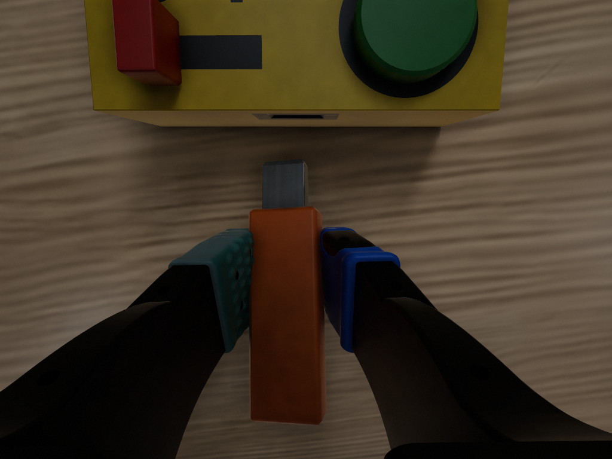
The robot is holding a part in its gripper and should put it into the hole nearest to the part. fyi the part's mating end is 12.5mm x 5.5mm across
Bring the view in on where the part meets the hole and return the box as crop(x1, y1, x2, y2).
crop(160, 60, 430, 330)
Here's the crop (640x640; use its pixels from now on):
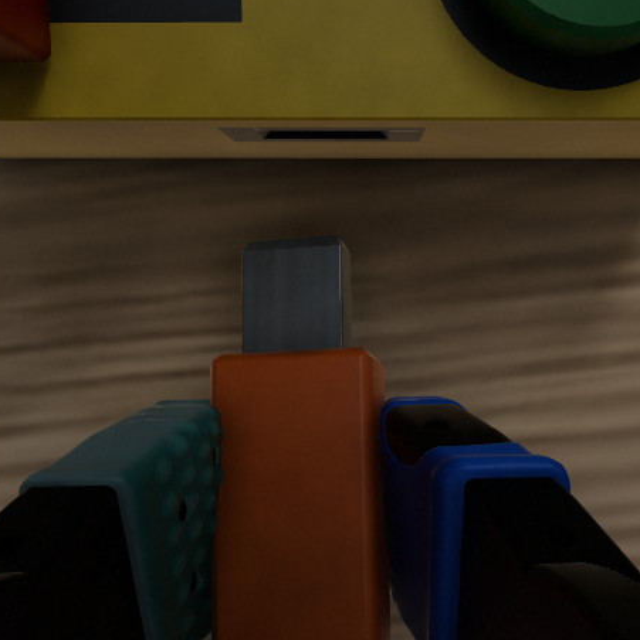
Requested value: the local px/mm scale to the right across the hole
8.2
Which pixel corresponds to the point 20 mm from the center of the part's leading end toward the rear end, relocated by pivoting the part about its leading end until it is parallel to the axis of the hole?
[297, 402]
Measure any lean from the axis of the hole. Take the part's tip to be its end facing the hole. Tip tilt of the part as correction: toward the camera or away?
As correction, the tip should be tilted 15° toward the camera.
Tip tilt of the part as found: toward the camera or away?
As found, the tip is tilted 15° away from the camera.
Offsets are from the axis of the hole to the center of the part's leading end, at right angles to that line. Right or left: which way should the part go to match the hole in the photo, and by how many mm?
Right, 3.5 mm
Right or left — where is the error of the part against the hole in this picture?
Left
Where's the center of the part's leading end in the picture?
[296, 242]
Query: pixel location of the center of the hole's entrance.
[323, 134]
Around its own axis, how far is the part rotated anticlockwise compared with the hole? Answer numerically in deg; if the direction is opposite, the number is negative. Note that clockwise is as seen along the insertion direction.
11
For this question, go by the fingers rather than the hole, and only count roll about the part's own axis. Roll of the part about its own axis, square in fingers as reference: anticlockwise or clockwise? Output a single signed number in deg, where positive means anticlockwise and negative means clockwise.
11
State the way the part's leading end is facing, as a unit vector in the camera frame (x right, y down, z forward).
[-0.02, -1.00, 0.10]
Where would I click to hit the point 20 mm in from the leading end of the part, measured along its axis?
[298, 403]
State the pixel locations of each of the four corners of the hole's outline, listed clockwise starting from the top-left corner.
[260, 131], [384, 131], [383, 138], [267, 138]
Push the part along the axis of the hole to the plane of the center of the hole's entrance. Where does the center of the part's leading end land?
[295, 133]
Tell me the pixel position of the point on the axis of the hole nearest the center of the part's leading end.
[324, 242]
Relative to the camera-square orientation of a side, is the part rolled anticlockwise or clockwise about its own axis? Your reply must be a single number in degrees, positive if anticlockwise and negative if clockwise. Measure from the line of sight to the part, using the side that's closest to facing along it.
15
